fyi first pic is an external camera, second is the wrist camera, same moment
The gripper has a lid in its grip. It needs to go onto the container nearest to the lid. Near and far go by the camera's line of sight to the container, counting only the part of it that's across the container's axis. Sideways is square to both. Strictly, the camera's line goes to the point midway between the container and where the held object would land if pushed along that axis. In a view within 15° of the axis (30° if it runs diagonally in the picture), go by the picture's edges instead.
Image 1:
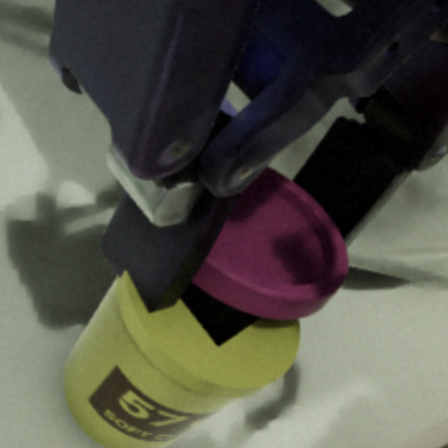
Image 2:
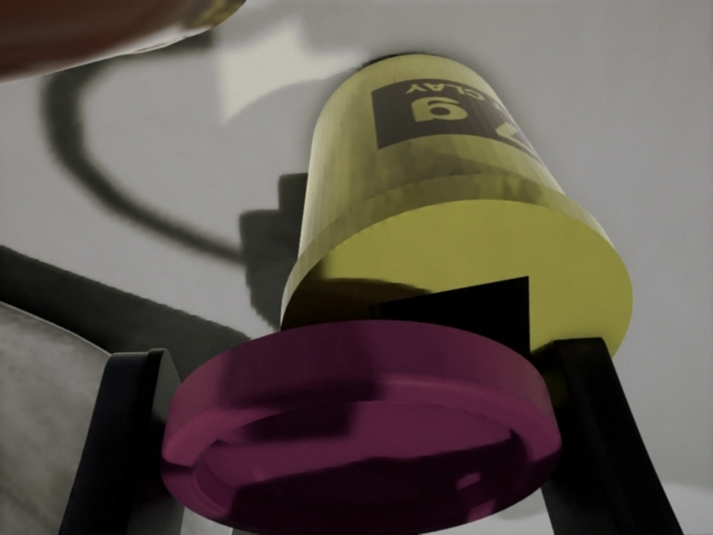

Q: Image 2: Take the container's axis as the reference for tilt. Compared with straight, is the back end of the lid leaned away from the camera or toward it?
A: Away from the camera

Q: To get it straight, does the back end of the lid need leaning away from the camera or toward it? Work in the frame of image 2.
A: Toward the camera

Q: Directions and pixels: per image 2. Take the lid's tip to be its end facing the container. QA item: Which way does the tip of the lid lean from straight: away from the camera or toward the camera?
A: The tip leans 7.8° toward the camera.

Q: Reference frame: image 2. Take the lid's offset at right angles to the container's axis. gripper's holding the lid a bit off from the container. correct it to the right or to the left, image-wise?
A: to the right

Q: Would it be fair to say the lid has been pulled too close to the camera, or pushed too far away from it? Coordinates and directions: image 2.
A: pushed

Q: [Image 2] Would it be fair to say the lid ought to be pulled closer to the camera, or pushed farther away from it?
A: pulled
